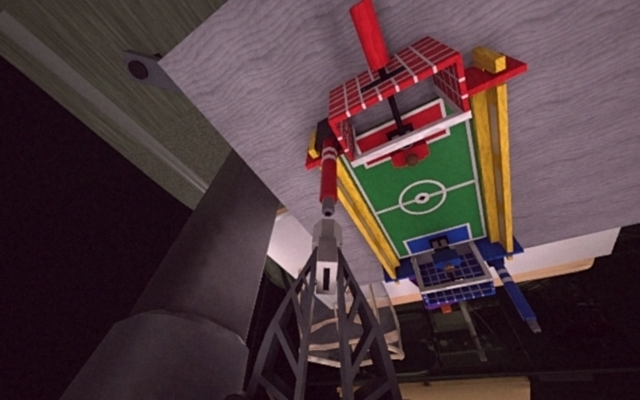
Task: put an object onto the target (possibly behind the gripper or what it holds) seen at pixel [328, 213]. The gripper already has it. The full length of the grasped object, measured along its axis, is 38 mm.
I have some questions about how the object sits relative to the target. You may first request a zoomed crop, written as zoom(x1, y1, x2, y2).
zoom(260, 180, 380, 300)
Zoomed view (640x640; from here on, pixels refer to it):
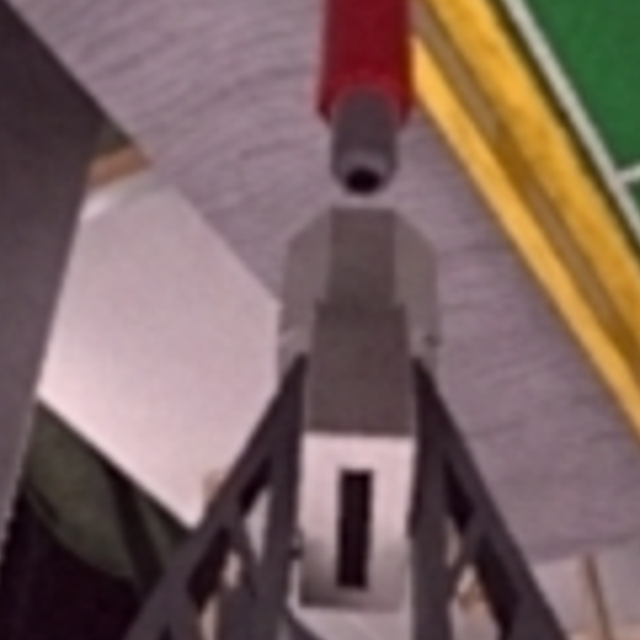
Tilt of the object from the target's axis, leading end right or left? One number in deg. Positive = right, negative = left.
0
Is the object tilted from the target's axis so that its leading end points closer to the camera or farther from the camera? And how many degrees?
Farther, 14°
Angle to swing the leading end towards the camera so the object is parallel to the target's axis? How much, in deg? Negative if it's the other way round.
14
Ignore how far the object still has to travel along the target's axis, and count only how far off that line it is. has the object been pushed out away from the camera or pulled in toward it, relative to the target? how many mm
pulled in toward the camera, 3.5 mm
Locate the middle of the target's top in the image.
(363, 180)
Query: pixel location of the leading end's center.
(360, 266)
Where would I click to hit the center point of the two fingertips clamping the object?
(358, 362)
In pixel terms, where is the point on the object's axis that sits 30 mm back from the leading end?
(355, 461)
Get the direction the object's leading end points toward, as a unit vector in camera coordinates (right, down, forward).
[0.04, -0.47, 0.88]
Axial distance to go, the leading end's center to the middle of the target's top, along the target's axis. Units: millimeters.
16.7 mm
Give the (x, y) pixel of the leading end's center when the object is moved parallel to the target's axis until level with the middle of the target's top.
(362, 160)
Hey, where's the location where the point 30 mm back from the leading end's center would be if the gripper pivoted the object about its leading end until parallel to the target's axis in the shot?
(354, 514)
